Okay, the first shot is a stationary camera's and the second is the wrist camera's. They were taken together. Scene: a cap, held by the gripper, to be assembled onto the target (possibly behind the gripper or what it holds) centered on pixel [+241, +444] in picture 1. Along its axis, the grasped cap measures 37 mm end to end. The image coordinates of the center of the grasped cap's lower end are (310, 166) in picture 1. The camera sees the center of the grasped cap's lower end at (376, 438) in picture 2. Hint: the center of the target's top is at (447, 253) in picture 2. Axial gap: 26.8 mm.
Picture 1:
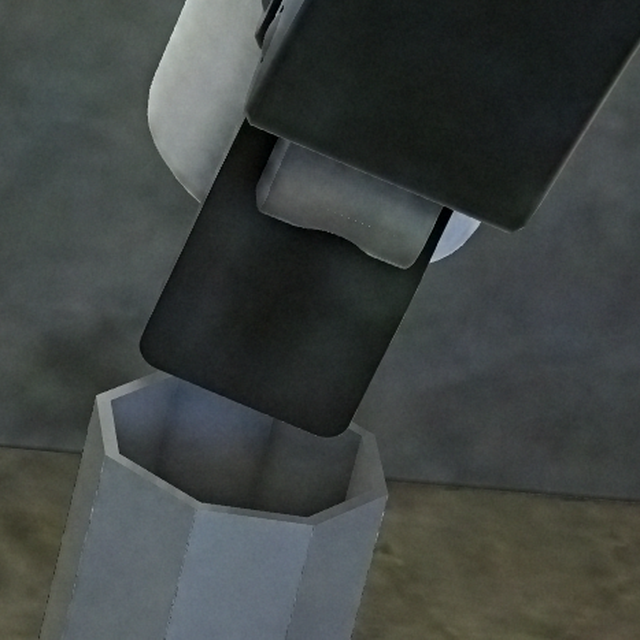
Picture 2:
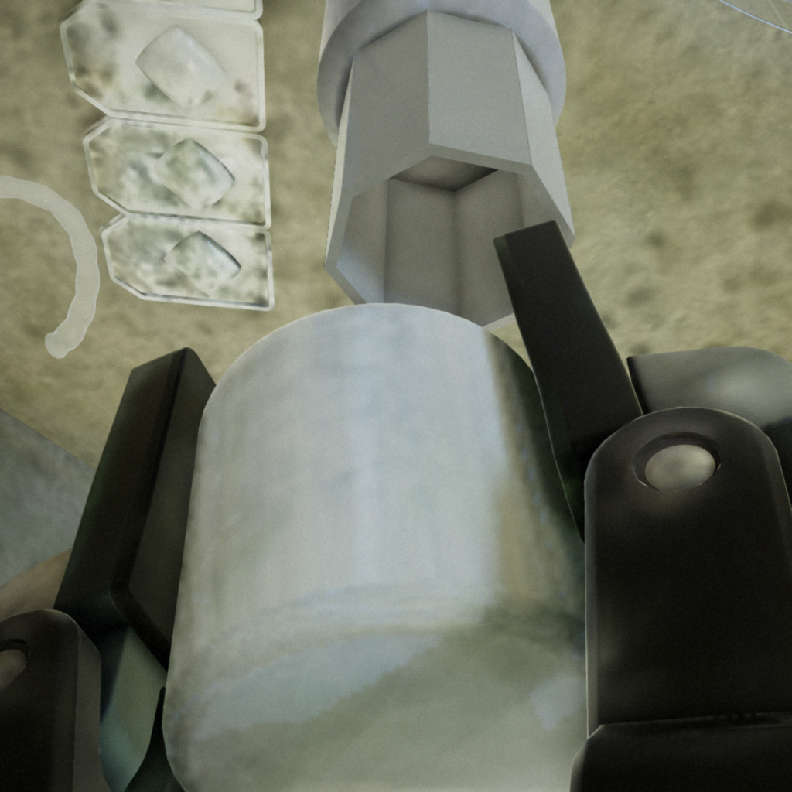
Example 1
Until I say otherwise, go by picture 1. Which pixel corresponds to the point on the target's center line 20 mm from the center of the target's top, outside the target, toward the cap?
(285, 264)

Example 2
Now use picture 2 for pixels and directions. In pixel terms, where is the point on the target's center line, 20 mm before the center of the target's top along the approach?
(451, 372)

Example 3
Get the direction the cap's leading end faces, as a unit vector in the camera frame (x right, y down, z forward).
[-0.05, -0.60, 0.80]

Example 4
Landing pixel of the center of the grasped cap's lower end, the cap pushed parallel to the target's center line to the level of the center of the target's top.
(382, 271)

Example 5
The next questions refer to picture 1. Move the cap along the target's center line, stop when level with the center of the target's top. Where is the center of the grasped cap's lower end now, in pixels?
(251, 406)

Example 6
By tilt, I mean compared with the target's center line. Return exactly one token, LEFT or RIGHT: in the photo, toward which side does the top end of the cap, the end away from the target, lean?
RIGHT

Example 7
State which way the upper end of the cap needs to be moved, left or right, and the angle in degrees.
Left, 7.8 degrees

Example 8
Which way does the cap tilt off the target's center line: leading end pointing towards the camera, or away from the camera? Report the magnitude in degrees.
6.9° away

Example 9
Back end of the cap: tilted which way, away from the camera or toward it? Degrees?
Toward the camera, 6.9°

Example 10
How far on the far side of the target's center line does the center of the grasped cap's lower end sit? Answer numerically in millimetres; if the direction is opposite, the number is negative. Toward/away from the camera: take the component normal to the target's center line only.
8

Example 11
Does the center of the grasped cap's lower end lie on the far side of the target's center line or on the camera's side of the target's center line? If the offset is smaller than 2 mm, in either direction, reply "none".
far side

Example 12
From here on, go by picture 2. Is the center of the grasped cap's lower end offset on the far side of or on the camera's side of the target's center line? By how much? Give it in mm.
3 mm to the far side

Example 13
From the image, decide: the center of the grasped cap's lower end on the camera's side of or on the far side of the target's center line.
far side

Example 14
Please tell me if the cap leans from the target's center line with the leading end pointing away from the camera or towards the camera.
away

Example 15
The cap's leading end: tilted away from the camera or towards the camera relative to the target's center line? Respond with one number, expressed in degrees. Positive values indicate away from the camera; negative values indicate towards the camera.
9.6
